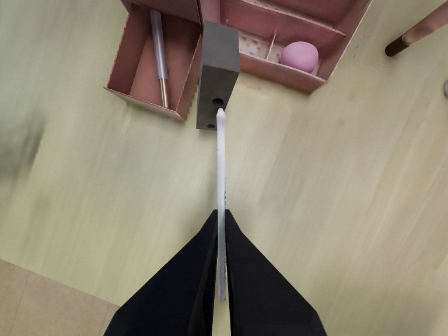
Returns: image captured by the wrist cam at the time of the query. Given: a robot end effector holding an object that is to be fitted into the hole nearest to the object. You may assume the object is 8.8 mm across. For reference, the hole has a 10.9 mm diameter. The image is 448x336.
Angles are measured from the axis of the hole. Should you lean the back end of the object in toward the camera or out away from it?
away

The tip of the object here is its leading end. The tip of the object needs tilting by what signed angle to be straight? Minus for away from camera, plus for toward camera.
+4°

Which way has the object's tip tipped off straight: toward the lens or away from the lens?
Away from the lens, by 4°.

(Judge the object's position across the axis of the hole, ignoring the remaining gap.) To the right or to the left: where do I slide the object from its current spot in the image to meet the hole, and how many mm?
To the left, 3 mm

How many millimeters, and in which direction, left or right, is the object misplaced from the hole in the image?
3 mm, right

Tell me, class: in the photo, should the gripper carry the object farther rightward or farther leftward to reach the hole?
It should carry it farther leftward.

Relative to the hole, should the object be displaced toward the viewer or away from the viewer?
Toward the viewer

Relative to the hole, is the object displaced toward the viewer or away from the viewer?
Away from the viewer
